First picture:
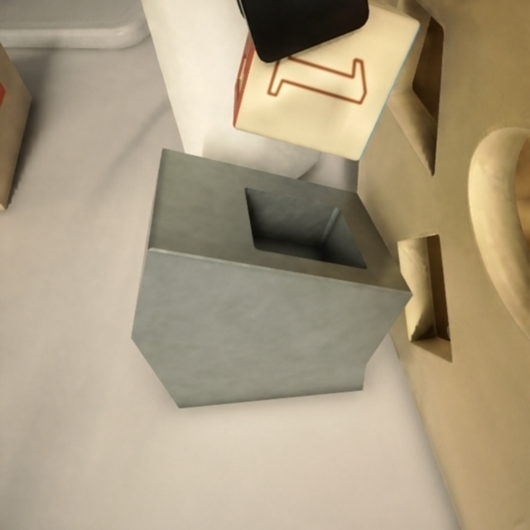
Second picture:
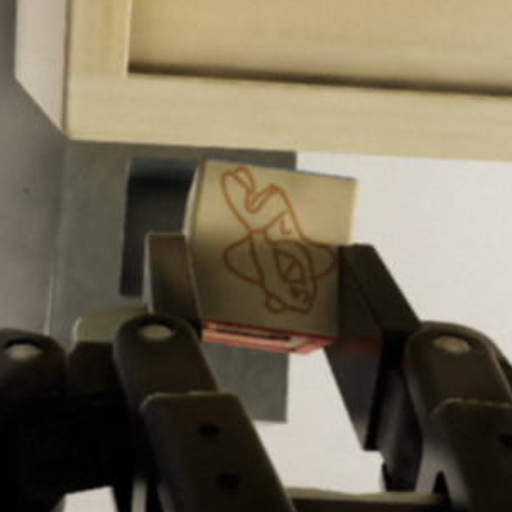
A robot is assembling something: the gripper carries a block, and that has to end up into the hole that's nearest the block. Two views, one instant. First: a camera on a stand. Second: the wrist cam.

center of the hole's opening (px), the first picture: (302, 225)
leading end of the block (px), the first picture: (292, 123)
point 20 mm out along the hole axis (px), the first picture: (325, 170)
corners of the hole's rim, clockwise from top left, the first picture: (244, 187), (339, 208), (368, 269), (254, 249)
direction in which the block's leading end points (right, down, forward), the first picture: [-0.27, 0.77, 0.58]
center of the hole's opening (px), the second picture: (193, 229)
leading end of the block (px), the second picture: (247, 275)
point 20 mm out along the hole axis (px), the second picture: (200, 209)
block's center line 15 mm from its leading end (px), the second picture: (257, 262)
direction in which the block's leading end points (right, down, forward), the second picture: [-0.01, 0.13, 0.99]
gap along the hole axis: 34 mm
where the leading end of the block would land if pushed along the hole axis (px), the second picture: (228, 300)
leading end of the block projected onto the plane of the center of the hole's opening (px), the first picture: (253, 233)
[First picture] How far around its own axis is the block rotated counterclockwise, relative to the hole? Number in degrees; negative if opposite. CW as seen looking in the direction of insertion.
-4.7
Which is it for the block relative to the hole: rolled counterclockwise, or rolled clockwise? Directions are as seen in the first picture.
clockwise
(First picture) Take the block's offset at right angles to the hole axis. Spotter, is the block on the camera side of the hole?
Yes
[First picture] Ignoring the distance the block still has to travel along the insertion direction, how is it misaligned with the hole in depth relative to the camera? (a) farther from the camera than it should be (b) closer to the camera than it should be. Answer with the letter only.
b
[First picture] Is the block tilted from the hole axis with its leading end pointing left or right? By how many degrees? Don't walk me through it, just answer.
1.3° right
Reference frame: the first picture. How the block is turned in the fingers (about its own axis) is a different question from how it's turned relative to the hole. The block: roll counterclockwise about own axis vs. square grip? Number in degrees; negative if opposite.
-6.5
